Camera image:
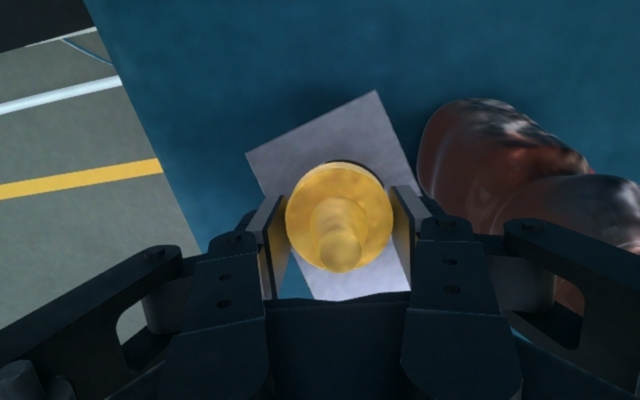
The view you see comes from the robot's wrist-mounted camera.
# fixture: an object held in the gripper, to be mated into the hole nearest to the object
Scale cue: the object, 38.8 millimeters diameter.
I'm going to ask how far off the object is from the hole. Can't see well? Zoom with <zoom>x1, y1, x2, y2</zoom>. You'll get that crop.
<zoom>260, 140, 420, 300</zoom>
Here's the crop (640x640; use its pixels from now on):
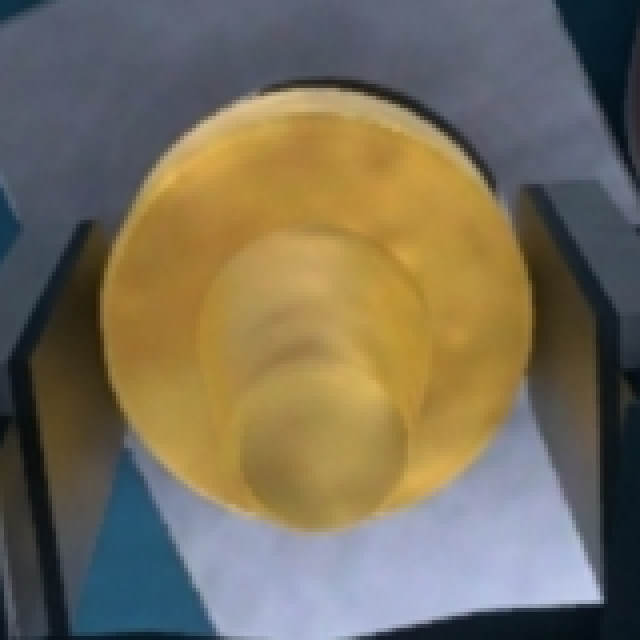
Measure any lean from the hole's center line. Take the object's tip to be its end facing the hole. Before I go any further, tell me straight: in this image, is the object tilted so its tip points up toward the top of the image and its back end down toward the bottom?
Yes
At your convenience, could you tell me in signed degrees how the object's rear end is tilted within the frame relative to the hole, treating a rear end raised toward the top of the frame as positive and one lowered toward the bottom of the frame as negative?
-6°
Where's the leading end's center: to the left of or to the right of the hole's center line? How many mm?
Left, 1 mm
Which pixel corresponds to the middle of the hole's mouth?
(324, 268)
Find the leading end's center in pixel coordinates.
(314, 278)
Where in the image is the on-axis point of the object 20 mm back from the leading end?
(315, 342)
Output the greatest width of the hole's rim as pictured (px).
380 px
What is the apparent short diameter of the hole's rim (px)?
371 px
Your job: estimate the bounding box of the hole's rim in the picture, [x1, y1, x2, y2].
[139, 79, 516, 451]
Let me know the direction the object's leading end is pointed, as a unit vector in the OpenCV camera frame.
[0.04, -0.25, 0.97]
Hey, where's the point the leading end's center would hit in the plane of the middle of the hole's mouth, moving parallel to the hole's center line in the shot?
(319, 266)
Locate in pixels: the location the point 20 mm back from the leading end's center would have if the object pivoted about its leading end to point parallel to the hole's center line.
(298, 316)
